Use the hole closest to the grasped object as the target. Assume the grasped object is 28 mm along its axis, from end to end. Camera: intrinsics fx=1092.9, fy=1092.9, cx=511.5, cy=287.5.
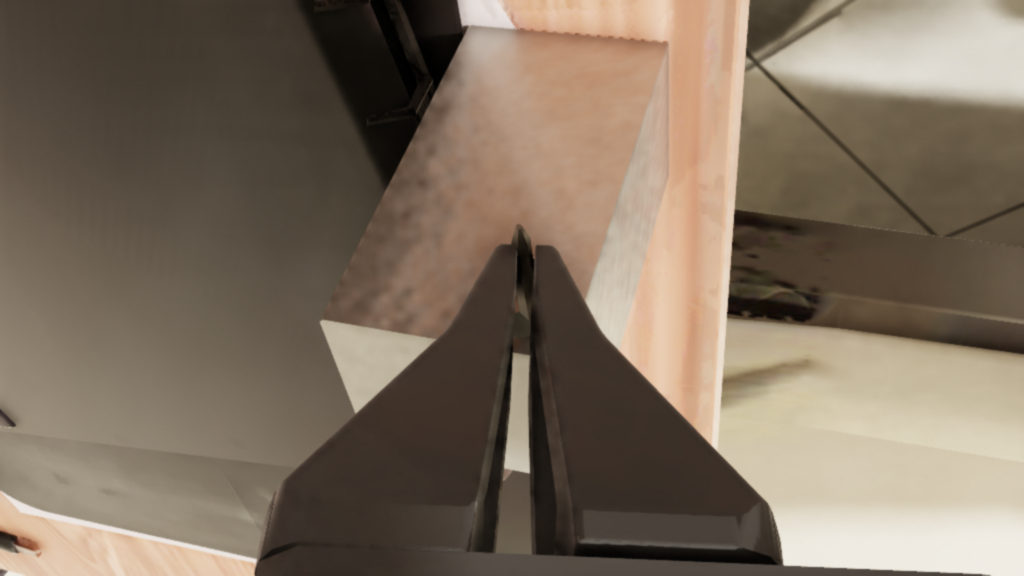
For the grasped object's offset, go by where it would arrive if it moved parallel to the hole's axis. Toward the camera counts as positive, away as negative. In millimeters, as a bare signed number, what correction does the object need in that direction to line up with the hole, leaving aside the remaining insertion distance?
2

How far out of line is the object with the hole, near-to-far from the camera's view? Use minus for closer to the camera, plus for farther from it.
+2 mm

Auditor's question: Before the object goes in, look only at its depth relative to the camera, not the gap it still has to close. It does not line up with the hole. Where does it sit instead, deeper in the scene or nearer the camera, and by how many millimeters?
Deeper in the scene, 2 mm

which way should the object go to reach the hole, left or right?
left

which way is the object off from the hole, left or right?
right

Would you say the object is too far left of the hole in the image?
No

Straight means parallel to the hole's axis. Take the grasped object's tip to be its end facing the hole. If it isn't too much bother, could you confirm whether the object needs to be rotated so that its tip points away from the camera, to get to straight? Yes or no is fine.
No

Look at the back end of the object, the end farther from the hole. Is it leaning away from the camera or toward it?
Toward it

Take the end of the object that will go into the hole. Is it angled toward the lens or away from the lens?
Away from the lens
